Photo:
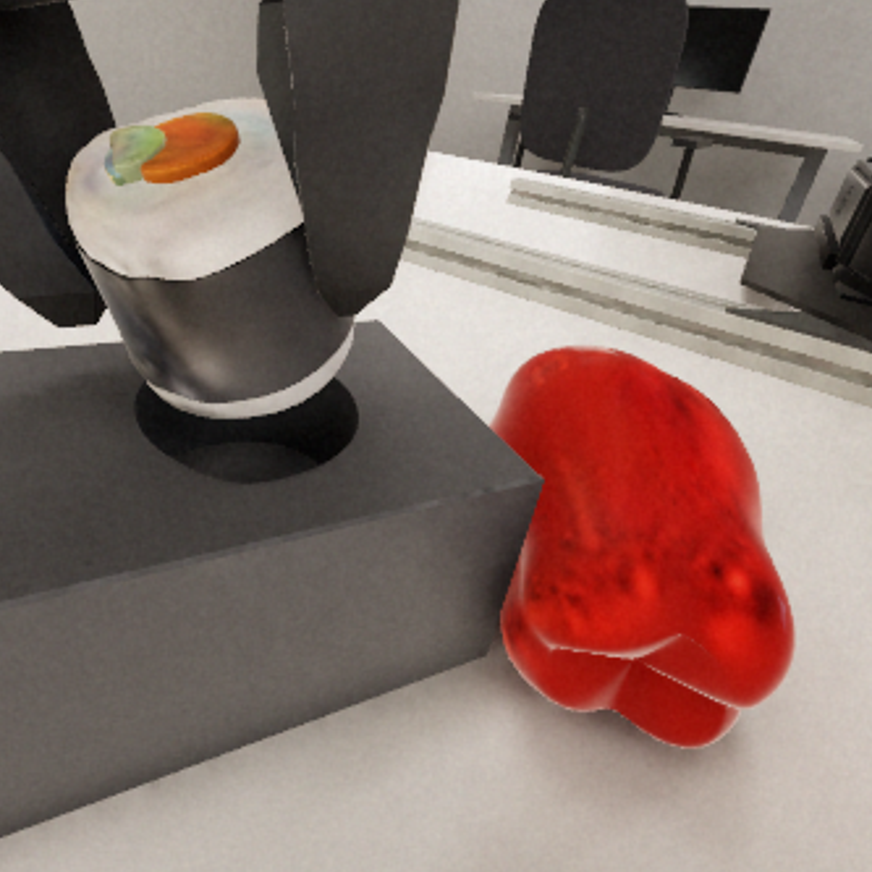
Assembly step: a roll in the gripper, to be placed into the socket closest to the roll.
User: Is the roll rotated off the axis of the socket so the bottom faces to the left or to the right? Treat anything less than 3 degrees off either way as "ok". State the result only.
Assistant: right

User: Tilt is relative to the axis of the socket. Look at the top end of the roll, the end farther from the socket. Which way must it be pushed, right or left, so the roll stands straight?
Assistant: Right

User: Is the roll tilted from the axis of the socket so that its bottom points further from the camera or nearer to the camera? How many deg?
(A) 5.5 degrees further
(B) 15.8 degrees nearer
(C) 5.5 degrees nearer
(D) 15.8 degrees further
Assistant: D

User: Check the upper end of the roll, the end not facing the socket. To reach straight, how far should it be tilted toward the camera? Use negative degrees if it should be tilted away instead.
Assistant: -15.8°
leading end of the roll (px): (248, 341)
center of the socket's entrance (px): (246, 403)
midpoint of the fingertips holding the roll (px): (230, 264)
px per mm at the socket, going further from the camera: 3.4
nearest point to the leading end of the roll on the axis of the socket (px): (249, 339)
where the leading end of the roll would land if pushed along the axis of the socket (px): (245, 405)
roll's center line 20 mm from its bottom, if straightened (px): (255, 219)
